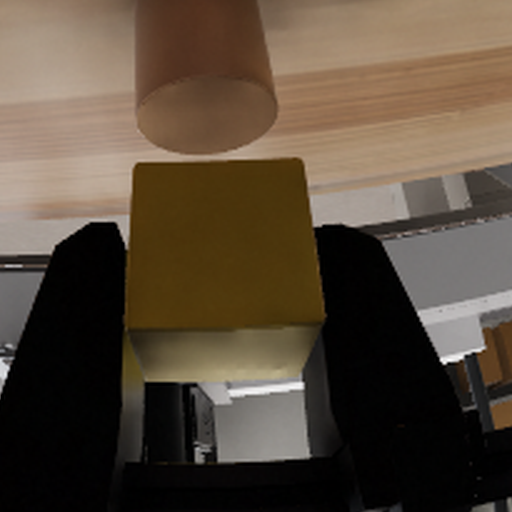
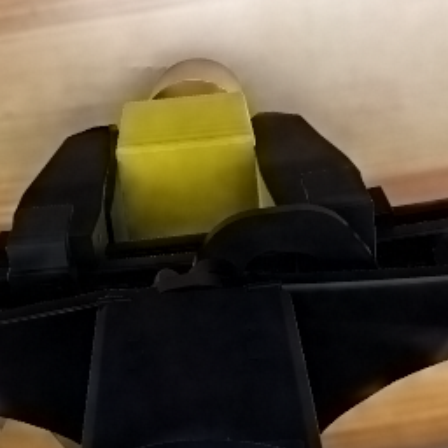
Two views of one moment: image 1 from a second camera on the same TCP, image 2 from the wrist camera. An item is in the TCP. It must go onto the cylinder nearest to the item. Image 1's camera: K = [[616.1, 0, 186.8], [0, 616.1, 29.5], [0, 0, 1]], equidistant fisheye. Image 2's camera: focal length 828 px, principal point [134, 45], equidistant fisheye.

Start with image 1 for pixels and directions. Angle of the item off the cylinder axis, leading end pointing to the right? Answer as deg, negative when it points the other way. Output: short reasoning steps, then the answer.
Leading end at [218, 205]
20 mm back along its center line: [222, 308]
If it were straight, that would be at [229, 312]
The difference has a component of 6.8 px to the left
At about 6.21 px/mm, that's 6.8 / 6.21 = 1.1 mm
Its rear end leans asin(1.1 / 20) = 3° that way, so its leading end points to the right
Answer: +3
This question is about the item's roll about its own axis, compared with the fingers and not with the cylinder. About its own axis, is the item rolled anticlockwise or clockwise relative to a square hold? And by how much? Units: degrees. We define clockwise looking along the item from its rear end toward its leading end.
1° clockwise
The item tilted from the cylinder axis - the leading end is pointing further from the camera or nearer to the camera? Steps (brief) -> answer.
Leading end at [218, 205]
20 mm back along its center line: [222, 308]
If it were straight, that would be at [229, 312]
The difference has a component of 3.4 px nearer to the camera
At about 1.61 px/mm, that's 3.4 / 1.61 = 2.1 mm
Its rear end leans asin(2.1 / 20) = 6° that way, so its leading end points further from the camera
Answer: Further
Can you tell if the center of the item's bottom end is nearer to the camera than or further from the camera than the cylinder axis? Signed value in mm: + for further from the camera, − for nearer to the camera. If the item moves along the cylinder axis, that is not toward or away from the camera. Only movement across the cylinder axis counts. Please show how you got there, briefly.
Image 1: leading end at [218, 205], cylinder at [208, 120]
Image 2: leading end at [189, 154], cylinder at [193, 133]
Let g be the gap along the axis, d the offset away from image 1's camera, and s the offset to the right in image 1
s ≈ 0.2 mm
In image 1 it looks 15.4 mm out along the axis: 0.84 g + 0.55 d = 15.4
In image 2 it looks 5.0 mm out along the axis: 0.28 g - 0.91 d + 0.3 s = 5.0
Solving: g = 18.2 mm, d = 0.2 mm
Answer: +0.2
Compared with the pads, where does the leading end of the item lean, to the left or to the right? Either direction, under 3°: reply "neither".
neither
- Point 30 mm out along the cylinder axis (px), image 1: [223, 266]
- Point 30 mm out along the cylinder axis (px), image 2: [187, 170]
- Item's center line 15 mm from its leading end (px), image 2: [190, 181]
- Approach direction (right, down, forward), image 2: [0.12, -0.17, 0.98]
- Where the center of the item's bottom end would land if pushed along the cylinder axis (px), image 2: [193, 133]
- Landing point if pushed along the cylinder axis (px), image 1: [208, 120]
